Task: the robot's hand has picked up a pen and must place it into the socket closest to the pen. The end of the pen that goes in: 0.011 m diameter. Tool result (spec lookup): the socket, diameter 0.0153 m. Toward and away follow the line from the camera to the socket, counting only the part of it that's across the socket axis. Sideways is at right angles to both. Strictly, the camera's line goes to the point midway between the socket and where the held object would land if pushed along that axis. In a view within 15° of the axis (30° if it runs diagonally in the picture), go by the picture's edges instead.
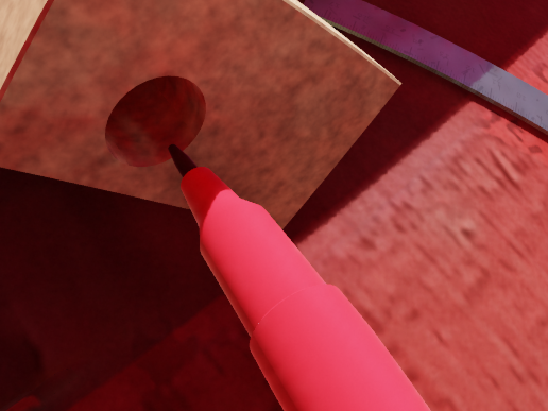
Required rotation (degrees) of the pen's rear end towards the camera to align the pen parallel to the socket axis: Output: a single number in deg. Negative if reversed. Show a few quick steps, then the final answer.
If it were straight, the pen would be seen about 46° from end-on
It's seen about 43° from end-on
Its rear end leans 46 - 43 = 3° towards the camera, so its leading end points away from the camera
Answer: -3
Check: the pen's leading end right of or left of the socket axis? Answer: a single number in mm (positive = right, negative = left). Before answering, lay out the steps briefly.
Leading end at (170, 145), socket at (156, 123)
Gap along the axis ≈ 5.1 mm
Pushed straight in, it lands at (155, 124)
Its miss has a component of 2.0 px left
Scale that way ≈ 7.2 px/mm
Offset = 2.0 / 7.2 = 0.3 mm
Answer: -0.3
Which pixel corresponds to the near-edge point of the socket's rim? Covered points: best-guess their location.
(131, 89)
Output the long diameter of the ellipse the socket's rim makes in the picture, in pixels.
109 px
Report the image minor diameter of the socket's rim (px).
79 px
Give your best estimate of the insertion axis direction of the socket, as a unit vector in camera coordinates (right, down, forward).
[-0.38, -0.70, 0.60]
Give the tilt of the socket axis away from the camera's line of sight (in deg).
44°
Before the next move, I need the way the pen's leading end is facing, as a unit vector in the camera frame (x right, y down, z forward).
[-0.36, -0.67, 0.65]
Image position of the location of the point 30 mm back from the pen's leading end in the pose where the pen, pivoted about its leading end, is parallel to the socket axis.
(291, 319)
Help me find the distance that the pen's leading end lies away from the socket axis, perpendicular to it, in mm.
0.3 mm
